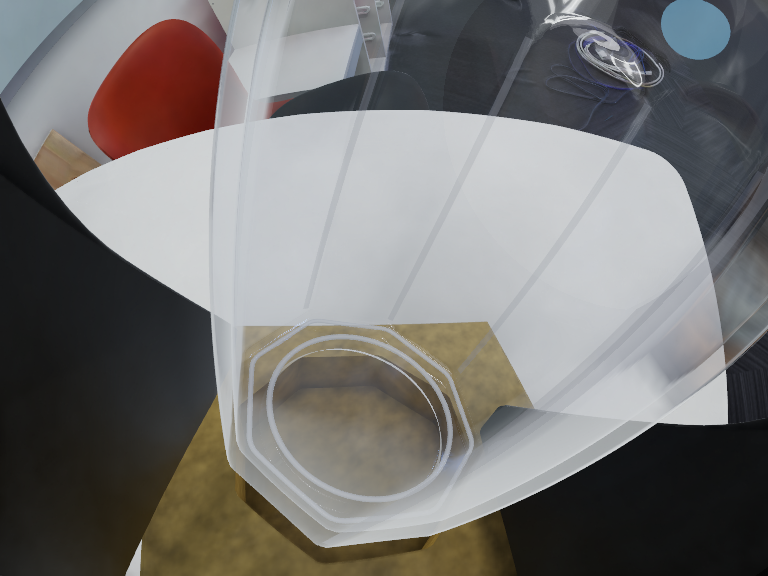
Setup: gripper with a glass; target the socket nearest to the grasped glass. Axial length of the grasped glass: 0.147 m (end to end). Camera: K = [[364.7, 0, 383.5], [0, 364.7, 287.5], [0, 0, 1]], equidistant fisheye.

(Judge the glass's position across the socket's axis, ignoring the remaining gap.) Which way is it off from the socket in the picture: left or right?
Left

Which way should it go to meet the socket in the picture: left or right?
Right

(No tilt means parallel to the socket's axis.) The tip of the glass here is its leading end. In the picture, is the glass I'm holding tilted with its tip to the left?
Yes

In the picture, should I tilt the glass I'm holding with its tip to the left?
No

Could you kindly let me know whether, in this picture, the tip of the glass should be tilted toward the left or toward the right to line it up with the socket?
The tip should be tilted toward the right.
